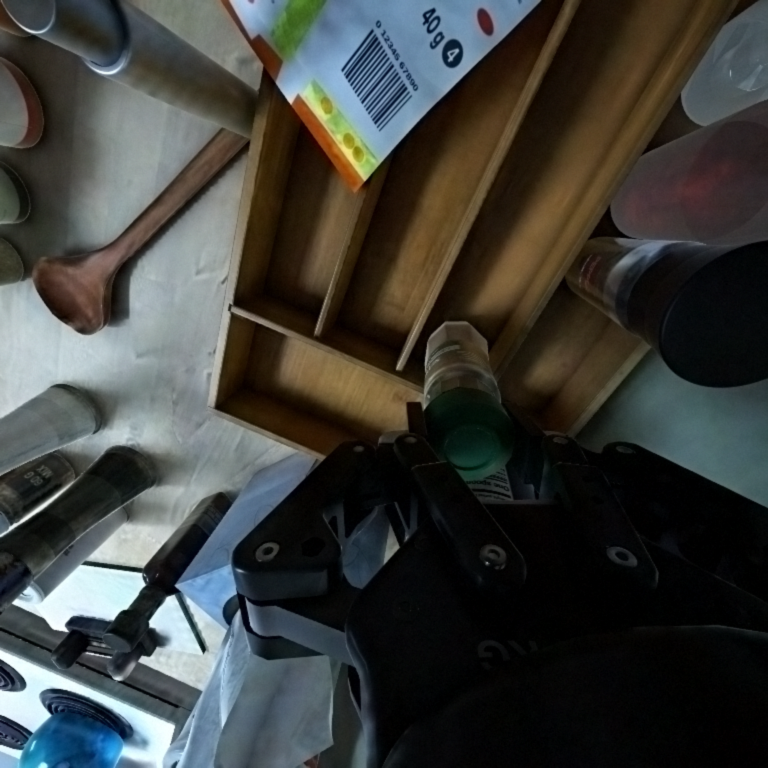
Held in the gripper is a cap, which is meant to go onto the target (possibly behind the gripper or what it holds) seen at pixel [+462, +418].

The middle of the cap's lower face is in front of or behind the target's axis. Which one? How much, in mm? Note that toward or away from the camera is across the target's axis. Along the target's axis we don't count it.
2.0 mm in front

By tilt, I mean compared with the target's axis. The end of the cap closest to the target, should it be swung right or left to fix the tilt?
It should be swung right.

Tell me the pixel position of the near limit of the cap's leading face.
(458, 387)

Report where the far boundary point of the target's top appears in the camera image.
(465, 447)

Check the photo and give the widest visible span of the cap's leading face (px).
88

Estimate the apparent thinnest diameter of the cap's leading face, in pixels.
72

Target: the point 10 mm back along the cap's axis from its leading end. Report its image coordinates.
(466, 438)

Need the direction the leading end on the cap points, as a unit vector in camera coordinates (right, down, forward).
[0.03, -0.44, 0.90]

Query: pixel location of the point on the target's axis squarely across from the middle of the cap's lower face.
(463, 429)

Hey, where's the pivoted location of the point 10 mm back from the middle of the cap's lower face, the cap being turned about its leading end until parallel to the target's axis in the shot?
(463, 437)

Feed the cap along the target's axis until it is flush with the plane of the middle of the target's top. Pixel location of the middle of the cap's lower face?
(461, 414)
